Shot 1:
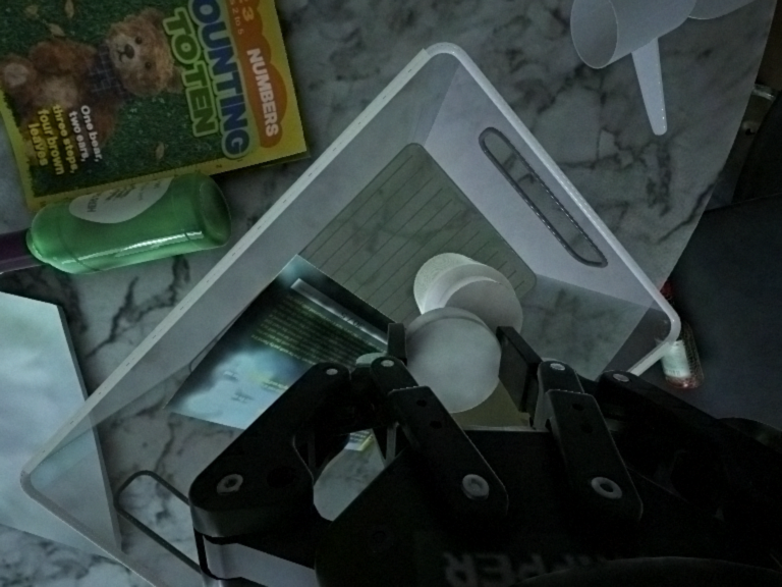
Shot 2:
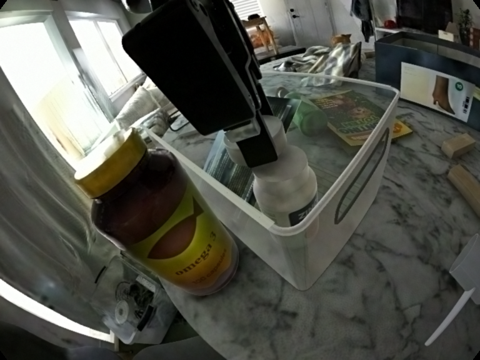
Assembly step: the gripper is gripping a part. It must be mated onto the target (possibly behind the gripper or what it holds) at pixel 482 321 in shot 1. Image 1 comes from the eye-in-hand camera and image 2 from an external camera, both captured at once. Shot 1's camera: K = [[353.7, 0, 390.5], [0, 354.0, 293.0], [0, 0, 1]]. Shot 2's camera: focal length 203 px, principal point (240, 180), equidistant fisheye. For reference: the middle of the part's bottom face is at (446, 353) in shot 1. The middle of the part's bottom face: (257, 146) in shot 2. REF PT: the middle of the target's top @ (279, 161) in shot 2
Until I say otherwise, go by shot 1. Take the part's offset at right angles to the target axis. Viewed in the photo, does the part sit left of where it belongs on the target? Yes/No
Yes

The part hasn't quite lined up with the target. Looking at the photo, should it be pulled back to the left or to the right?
It should be pulled back to the right.

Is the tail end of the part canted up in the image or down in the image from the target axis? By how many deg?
down, 1 degree

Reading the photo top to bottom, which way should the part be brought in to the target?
Toward the top

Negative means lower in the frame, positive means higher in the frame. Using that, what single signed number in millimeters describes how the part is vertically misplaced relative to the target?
-14.8 mm
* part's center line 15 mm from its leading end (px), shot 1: (451, 366)
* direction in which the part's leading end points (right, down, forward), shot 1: [-0.01, -0.22, 0.98]
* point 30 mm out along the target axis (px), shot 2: (269, 126)
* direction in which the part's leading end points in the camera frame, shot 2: [0.33, 0.70, 0.64]
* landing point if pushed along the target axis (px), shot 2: (259, 150)
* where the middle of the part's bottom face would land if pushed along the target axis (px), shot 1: (444, 350)

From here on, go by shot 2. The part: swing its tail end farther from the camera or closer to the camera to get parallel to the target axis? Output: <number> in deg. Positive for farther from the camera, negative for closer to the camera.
-1

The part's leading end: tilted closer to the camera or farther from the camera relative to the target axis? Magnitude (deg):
closer, 1 degree

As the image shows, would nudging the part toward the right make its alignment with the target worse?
No

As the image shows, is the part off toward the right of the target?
No
